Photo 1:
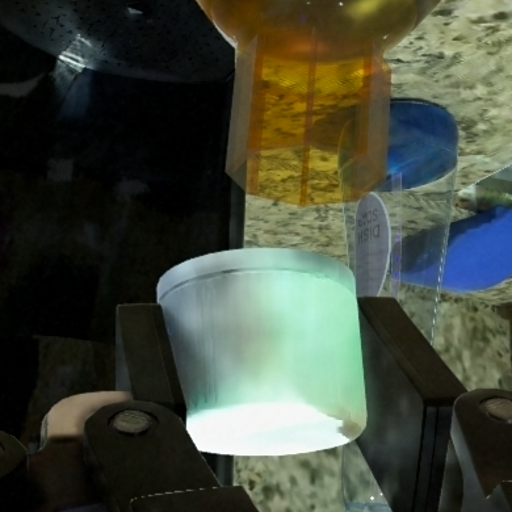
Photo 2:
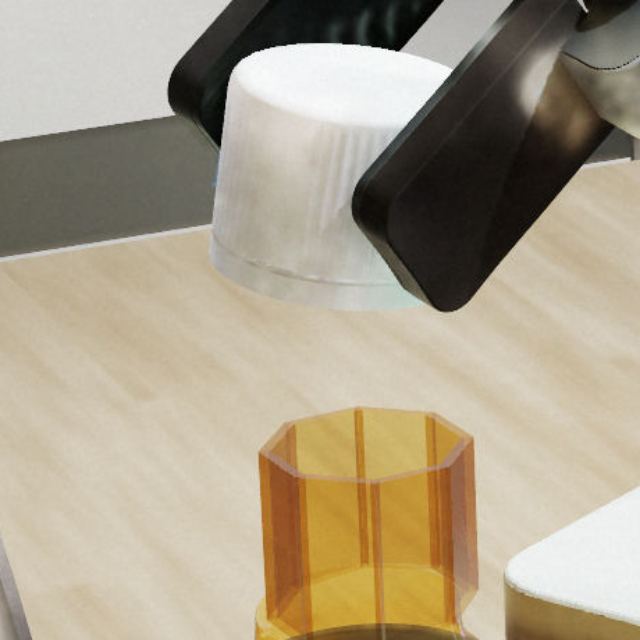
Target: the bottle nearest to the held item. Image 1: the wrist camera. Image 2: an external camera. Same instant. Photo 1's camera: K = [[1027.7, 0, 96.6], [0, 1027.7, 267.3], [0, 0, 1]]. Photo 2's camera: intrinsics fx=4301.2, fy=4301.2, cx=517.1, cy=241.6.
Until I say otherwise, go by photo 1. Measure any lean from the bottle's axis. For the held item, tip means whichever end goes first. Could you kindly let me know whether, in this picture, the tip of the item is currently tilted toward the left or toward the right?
The tip is tilted toward the left.

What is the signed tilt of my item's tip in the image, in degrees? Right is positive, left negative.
-7°

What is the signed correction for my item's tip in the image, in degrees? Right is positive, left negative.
7°

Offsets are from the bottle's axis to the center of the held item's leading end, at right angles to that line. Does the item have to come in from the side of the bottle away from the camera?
No

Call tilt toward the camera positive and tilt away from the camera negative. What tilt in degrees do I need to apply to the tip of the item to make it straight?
+4°

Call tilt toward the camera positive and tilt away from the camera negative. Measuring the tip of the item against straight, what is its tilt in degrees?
-4°

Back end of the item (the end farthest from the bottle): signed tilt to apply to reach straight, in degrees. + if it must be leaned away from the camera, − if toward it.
4°

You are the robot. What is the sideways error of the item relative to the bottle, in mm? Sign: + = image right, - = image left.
-6.7 mm

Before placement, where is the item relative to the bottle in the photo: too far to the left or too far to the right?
It's too far to the left.

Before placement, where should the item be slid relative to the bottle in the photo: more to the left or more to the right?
It should be slid more to the right.
